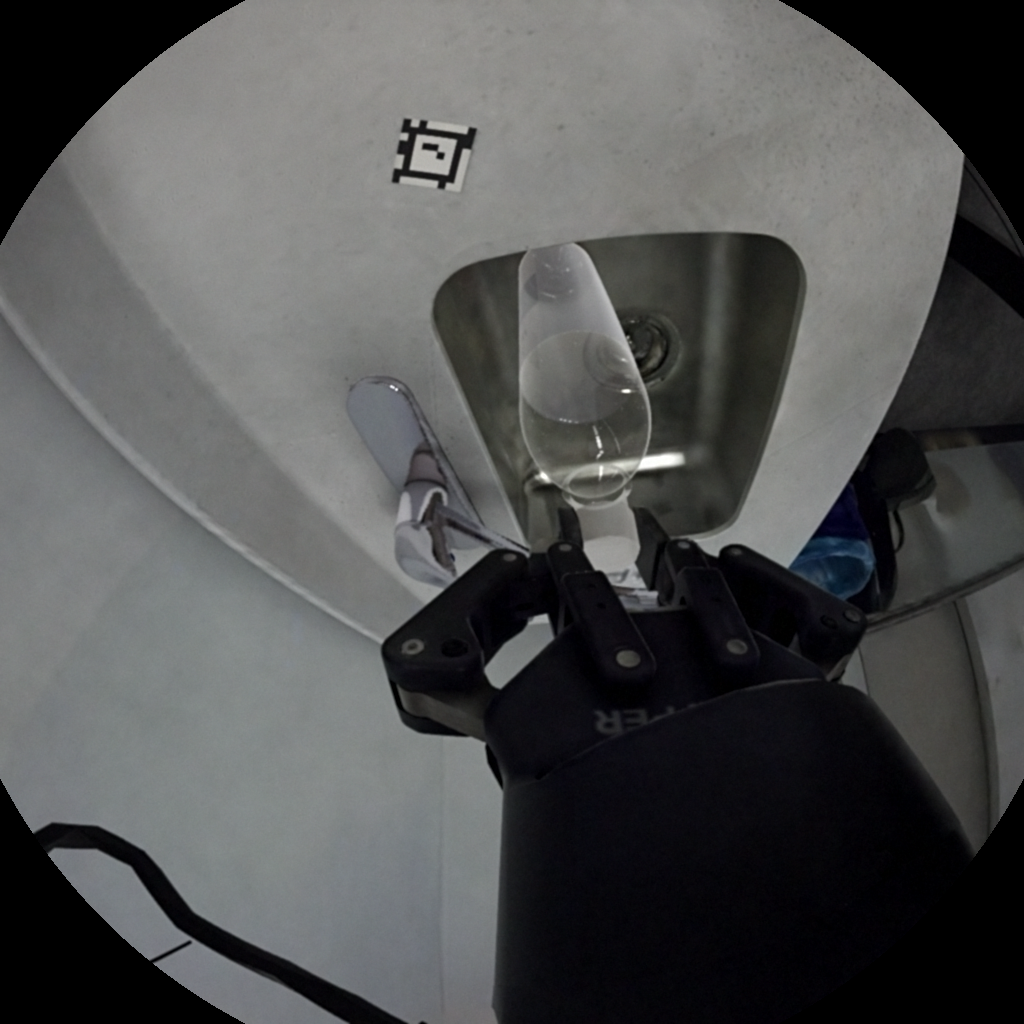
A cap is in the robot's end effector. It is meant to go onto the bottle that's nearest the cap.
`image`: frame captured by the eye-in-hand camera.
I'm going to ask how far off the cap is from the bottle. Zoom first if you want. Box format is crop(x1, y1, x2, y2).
crop(510, 430, 670, 590)
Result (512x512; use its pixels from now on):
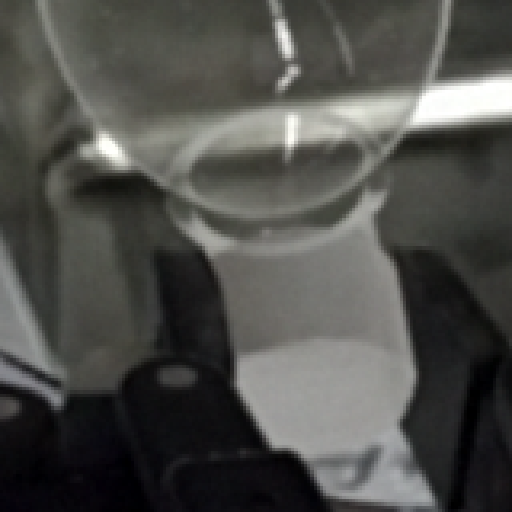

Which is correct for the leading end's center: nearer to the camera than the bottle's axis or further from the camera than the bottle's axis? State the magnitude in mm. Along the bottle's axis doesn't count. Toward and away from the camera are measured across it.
0.0 mm

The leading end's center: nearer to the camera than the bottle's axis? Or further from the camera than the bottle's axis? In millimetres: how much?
0.0 mm

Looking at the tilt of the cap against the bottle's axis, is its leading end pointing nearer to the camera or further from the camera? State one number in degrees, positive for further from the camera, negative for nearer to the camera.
3.9

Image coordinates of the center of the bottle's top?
[279, 193]

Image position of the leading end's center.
[292, 296]

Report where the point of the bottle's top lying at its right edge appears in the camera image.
[391, 177]

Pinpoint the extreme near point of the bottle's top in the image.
[268, 120]

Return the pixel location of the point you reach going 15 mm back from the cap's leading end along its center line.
[304, 388]

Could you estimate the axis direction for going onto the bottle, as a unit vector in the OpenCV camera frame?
[0.01, -0.83, 0.56]

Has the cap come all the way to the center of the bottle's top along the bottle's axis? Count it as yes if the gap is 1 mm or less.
No

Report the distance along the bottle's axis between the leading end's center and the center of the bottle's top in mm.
17.7 mm

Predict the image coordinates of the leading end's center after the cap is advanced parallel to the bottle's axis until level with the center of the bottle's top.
[278, 193]
